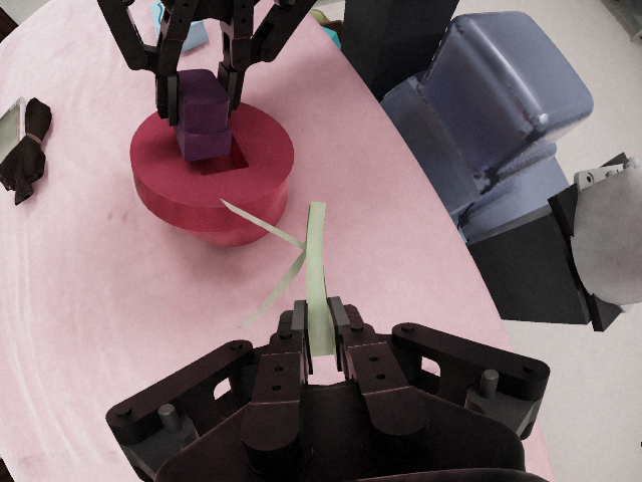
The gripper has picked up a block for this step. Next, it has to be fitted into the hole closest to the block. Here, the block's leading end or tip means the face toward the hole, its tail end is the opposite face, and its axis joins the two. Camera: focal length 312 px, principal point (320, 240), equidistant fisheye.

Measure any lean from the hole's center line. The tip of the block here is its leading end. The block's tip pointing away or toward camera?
toward
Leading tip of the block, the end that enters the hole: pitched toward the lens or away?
Toward the lens
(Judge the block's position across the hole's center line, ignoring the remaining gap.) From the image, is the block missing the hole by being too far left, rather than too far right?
Yes
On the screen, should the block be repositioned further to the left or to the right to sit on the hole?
It should be repositioned further to the right.
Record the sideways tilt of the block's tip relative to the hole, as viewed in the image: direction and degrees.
Right, 2°
